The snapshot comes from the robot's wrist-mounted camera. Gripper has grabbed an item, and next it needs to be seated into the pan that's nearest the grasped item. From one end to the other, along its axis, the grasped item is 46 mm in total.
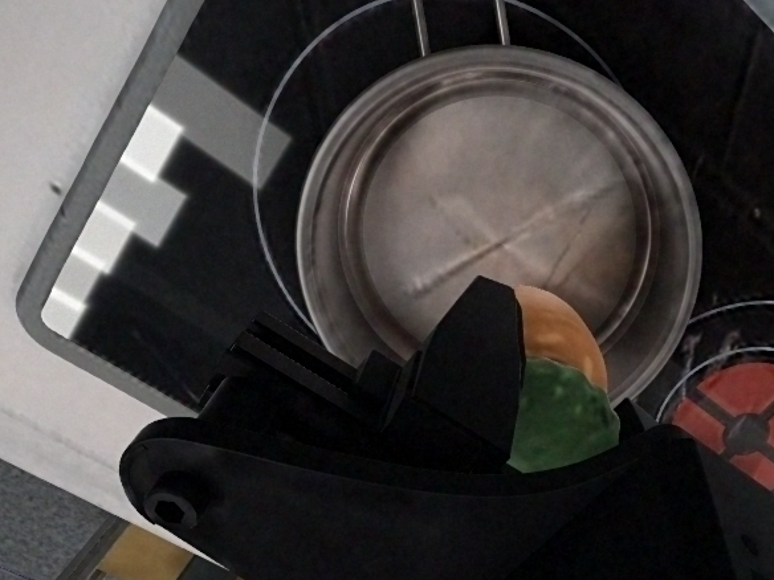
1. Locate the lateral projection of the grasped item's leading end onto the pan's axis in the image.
x=500, y=289
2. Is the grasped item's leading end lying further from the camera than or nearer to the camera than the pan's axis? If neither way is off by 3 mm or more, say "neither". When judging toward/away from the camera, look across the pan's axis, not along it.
Further
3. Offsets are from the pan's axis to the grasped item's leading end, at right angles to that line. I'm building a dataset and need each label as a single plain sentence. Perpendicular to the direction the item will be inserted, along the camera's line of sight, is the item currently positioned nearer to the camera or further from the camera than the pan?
It is positioned further from the camera.
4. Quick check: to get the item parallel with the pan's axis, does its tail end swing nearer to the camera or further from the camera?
Further
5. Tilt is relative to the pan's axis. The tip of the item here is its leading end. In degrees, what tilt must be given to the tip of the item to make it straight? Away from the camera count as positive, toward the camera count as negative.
-2°
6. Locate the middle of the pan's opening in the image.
x=500, y=271
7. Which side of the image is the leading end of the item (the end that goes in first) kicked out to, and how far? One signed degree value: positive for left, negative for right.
4°
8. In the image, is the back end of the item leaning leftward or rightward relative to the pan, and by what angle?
Rightward, 4°
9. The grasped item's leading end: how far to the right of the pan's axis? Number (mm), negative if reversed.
+2.9
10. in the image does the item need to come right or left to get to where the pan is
left
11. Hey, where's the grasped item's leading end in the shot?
x=516, y=363
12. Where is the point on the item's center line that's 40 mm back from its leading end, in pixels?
x=536, y=444
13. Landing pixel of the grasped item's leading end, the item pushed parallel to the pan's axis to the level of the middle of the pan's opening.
x=514, y=340
